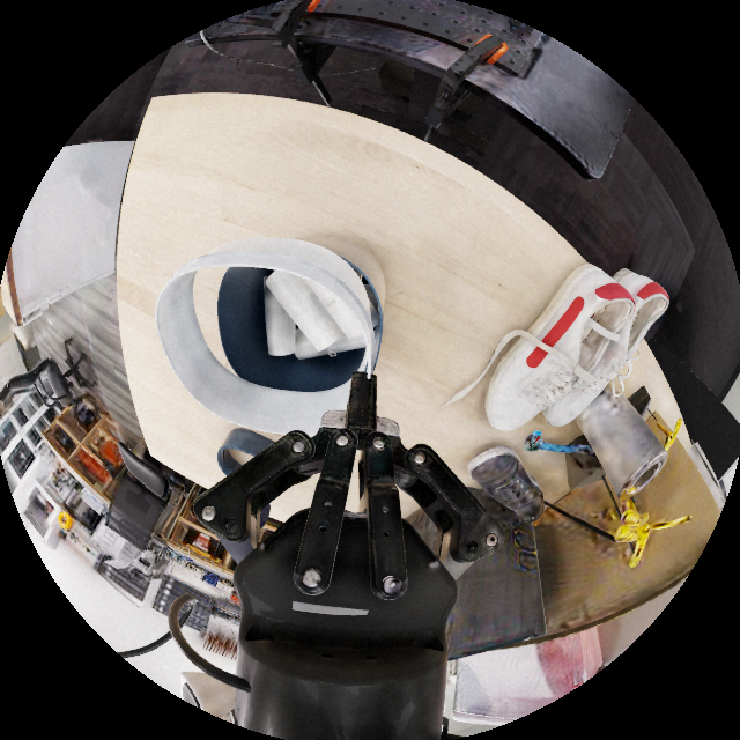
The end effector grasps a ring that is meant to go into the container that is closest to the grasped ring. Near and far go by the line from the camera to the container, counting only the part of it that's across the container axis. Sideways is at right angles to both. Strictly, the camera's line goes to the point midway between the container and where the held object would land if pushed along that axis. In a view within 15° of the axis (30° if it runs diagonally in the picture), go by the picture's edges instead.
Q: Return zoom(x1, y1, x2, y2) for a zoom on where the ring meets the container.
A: zoom(150, 100, 490, 440)
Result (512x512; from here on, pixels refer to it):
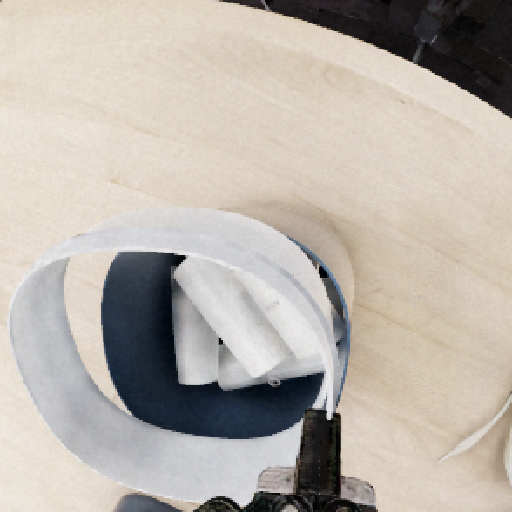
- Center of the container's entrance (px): x=213, y=354
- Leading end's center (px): x=188, y=345
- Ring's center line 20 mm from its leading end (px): x=173, y=374
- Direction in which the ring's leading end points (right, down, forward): [0.04, -0.70, 0.71]
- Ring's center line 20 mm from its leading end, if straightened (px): x=169, y=365
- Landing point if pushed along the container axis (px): x=203, y=329

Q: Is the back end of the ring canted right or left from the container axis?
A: Right

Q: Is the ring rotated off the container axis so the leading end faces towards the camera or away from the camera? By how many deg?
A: 6.6 degrees towards

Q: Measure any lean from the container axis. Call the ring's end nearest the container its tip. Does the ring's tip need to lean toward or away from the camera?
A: It needs to lean away from the camera.

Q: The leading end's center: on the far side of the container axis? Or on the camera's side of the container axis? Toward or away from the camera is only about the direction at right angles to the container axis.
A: Camera's side

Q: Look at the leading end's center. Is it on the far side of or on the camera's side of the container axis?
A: Camera's side
